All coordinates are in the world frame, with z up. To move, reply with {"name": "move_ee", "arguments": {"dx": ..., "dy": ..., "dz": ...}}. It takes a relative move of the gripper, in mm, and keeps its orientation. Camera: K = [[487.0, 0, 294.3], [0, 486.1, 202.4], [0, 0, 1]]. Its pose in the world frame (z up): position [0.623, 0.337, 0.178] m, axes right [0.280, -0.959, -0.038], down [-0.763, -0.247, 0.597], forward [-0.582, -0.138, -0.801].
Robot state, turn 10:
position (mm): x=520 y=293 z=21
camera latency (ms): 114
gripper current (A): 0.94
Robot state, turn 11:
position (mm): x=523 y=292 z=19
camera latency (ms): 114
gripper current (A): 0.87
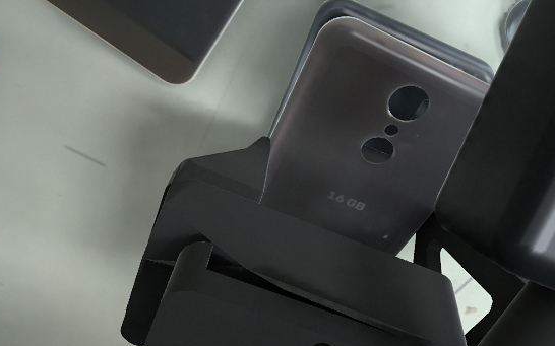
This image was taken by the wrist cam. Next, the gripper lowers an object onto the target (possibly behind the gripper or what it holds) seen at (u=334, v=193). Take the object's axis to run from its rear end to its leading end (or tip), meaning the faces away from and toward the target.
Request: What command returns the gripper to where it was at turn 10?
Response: {"name": "move_ee", "arguments": {"dx": -3, "dy": 1, "dz": 2}}
